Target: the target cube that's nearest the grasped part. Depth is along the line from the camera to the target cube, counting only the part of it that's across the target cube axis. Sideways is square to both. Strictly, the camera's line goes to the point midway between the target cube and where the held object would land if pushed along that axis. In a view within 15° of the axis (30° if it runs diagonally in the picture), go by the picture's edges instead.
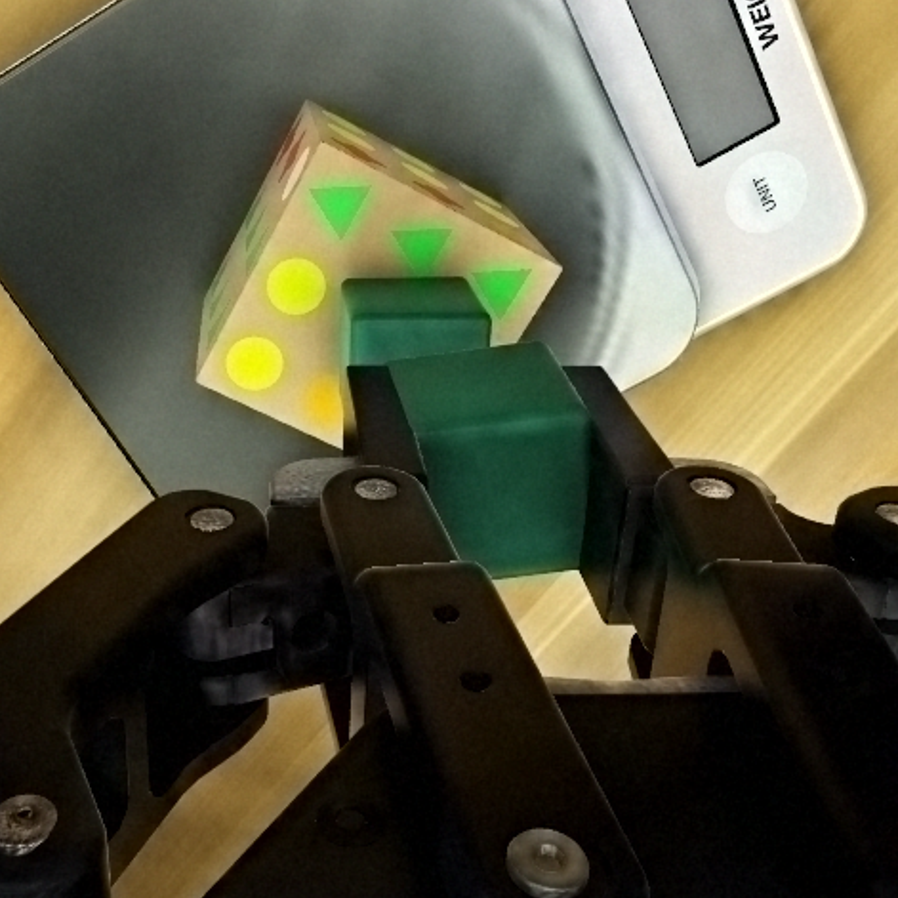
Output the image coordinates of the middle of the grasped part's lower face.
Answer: (467, 421)
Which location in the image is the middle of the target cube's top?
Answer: (419, 382)
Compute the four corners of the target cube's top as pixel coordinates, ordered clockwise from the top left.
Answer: (352, 318), (493, 316), (483, 444), (349, 446)
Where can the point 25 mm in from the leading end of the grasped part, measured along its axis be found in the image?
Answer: (498, 504)
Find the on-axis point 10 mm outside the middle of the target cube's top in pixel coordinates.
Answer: (428, 404)
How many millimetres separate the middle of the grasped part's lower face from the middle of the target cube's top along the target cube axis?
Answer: 31 mm
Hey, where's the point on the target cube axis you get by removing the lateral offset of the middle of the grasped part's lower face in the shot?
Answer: (448, 456)
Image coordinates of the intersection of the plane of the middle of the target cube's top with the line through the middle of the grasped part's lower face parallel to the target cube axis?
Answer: (436, 352)
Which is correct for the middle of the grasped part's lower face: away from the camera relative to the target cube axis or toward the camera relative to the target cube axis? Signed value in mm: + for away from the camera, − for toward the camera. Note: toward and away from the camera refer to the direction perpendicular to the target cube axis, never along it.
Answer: -4
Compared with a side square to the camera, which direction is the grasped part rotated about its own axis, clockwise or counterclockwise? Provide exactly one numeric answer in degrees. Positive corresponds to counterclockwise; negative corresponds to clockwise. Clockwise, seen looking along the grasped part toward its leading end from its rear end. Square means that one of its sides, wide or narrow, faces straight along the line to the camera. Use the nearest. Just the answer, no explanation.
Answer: -15
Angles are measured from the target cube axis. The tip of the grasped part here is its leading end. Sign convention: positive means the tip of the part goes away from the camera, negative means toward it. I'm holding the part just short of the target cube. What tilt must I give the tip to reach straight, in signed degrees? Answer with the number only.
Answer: 2
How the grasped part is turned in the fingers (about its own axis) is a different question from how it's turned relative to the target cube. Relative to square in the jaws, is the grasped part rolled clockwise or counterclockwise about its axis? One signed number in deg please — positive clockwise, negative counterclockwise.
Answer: -8
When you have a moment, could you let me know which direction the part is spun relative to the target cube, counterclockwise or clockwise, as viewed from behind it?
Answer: Counterclockwise
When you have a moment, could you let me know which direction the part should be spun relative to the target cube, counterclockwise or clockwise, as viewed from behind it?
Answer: Clockwise
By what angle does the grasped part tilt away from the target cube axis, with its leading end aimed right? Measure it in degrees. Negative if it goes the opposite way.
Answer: +1
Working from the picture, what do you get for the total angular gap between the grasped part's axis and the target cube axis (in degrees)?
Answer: 2°
